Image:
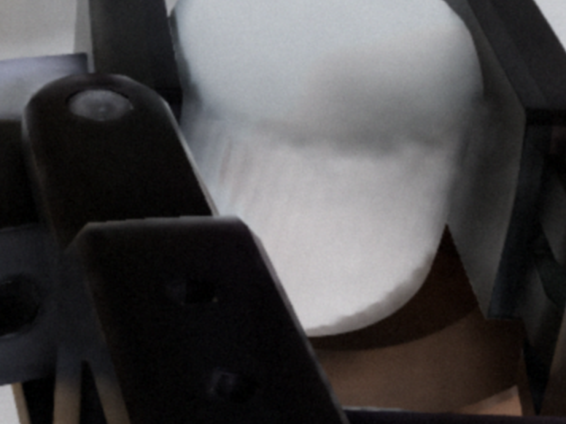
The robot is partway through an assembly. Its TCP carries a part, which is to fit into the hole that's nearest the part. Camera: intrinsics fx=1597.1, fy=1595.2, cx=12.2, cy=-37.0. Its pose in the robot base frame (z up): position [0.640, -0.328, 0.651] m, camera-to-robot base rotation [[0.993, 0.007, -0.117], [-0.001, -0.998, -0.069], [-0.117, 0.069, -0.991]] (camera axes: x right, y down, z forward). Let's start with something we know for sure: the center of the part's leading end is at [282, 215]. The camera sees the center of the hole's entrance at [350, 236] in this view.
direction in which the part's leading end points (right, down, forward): [-0.03, 0.80, 0.60]
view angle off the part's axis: 45°
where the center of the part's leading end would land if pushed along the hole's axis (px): [287, 249]
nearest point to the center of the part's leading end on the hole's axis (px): [345, 202]
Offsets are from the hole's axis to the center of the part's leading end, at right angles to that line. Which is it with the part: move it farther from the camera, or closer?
Move it farther from the camera, 1.0 mm.
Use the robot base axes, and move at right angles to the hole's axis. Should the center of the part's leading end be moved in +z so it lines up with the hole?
no
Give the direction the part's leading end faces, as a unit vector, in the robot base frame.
[-0.10, -0.84, -0.53]
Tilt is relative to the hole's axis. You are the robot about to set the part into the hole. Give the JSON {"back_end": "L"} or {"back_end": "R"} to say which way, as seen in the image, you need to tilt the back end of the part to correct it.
{"back_end": "L"}
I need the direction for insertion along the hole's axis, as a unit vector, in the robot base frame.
[0.15, -0.88, -0.44]
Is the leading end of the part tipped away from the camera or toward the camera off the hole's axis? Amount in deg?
away, 7°
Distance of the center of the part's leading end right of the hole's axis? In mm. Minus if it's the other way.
-6.5
